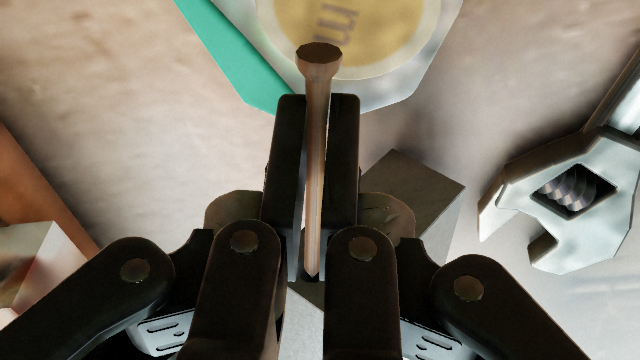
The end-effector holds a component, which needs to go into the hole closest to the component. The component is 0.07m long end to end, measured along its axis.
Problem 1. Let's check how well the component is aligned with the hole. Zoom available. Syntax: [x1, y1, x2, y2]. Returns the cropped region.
[220, 180, 380, 340]
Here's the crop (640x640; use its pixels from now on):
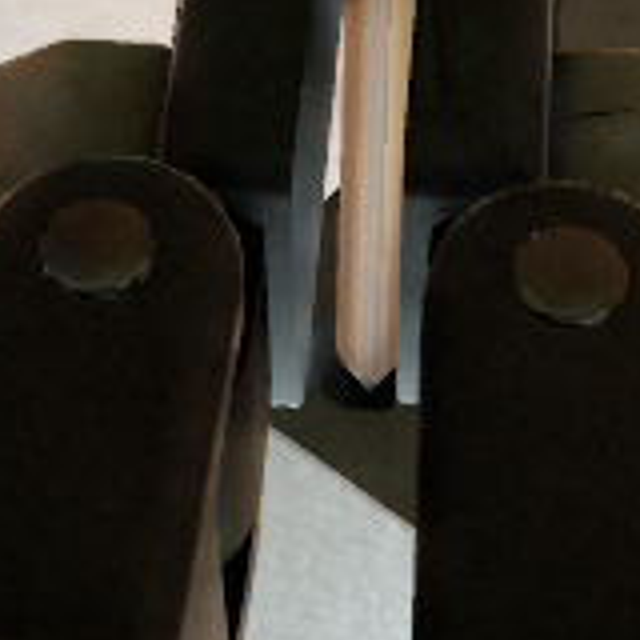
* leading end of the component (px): (368, 390)
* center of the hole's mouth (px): (369, 357)
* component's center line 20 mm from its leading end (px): (374, 186)
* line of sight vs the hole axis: 37°
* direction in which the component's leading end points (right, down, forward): [-0.03, 0.77, 0.63]
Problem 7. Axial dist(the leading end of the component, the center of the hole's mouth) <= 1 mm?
yes
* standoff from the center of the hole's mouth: 0.6 mm
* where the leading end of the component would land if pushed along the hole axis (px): (368, 396)
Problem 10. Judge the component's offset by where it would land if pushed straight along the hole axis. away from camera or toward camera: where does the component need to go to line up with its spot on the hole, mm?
away from camera, 3.4 mm
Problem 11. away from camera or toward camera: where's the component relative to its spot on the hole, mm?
toward camera, 3.4 mm
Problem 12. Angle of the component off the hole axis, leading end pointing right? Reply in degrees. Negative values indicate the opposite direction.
0
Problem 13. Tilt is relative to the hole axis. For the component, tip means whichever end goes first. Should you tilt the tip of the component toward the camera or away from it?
away
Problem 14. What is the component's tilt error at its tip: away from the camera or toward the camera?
The tip is off by 6° toward the camera.
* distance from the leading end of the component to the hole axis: 3.4 mm
